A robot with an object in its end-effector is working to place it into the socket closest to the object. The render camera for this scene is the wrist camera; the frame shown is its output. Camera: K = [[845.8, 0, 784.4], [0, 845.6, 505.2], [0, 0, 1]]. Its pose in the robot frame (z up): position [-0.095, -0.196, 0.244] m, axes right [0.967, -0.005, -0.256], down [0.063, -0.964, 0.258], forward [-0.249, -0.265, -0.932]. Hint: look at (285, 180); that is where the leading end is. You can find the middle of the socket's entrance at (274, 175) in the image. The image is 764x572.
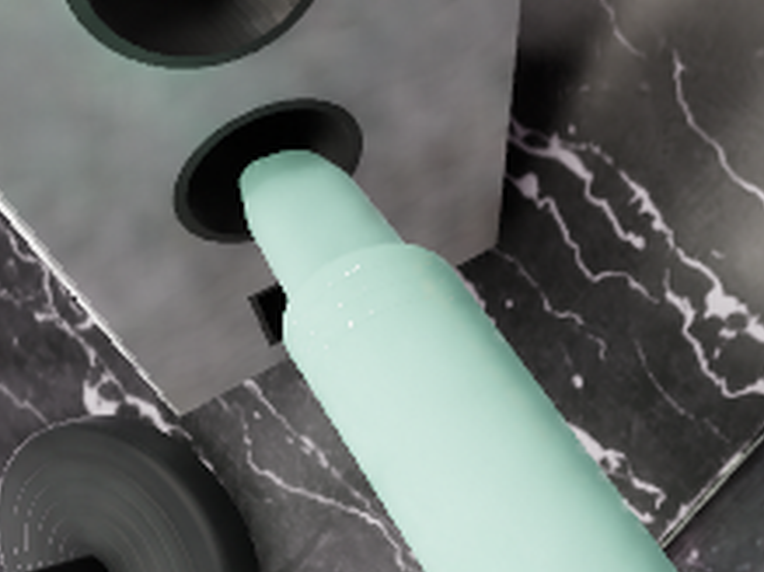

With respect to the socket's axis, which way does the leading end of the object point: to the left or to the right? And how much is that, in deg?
right, 5°
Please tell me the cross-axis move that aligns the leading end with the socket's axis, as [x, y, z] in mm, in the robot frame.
[-3.3, -2.9, -5.2]
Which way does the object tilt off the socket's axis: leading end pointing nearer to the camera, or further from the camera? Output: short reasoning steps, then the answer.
If it were straight, the object would be seen about 59° from end-on
It's seen about 43° from end-on
Its back end leans 59 - 43 = 16° nearer to the camera, so its leading end points further from the camera
Final answer: further
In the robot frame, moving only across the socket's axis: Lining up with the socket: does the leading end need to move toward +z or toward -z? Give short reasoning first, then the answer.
Move to the right ≈ -0.9 mm, along [0.63, 0.55, -0.54]
Move further from the camera ≈ 6.8 mm, along [-0.41, -0.36, -0.84]
z: -0.9 × -0.54 + 6.8 × -0.84 = -5.2 mm
Final answer: -z
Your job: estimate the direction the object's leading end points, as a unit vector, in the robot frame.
[-0.69, 0.67, -0.27]
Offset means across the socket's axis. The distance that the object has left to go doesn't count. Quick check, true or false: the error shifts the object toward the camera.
True
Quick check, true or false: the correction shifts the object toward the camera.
False
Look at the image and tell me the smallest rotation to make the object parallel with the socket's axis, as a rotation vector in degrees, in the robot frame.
[12, 10, -5]
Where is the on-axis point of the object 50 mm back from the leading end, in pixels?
(412, 366)
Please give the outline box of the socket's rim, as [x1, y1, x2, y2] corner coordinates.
[186, 108, 352, 234]
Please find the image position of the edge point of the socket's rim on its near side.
(235, 129)
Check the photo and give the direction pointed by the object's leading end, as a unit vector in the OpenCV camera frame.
[-0.60, -0.76, 0.25]
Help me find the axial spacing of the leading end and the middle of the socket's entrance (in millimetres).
6.2 mm
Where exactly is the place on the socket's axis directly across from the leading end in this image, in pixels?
(294, 199)
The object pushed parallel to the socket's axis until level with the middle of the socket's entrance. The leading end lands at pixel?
(263, 155)
